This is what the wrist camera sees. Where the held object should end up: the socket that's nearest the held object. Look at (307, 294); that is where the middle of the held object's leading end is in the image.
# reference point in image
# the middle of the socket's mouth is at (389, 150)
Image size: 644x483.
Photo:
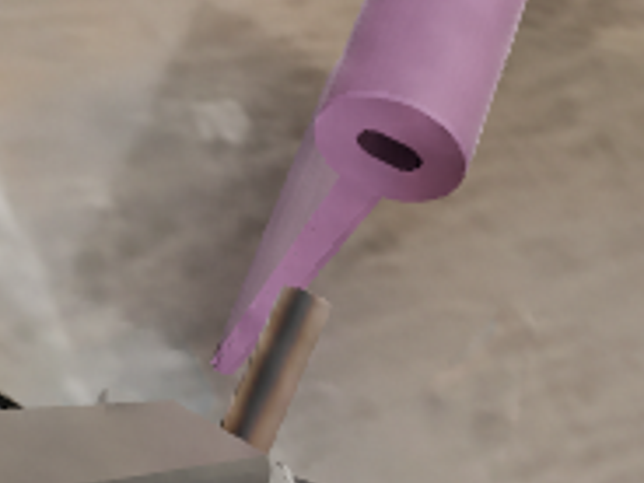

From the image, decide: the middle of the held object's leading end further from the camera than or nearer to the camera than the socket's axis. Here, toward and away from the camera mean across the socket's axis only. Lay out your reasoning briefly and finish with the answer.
Leading end at (307, 294), socket at (389, 150)
Gap along the axis ≈ 20.4 mm
Pushed straight in, it lands at (377, 112)
Its miss has a component of 32.0 px nearer to the camera
Scale that way ≈ 6.87 px/mm
Offset = 32.0 / 6.87 = 4.7 mm
Answer: nearer
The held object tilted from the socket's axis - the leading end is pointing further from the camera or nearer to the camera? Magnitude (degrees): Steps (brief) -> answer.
If it were straight, the held object would be seen about 58° from end-on
It's seen about 70° from end-on
Its tail end leans 70 - 58 = 12° further from the camera, so its leading end points nearer to the camera
Answer: 12° nearer
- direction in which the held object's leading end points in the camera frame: [0.36, -0.86, 0.36]
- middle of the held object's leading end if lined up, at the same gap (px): (321, 331)
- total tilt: 12°
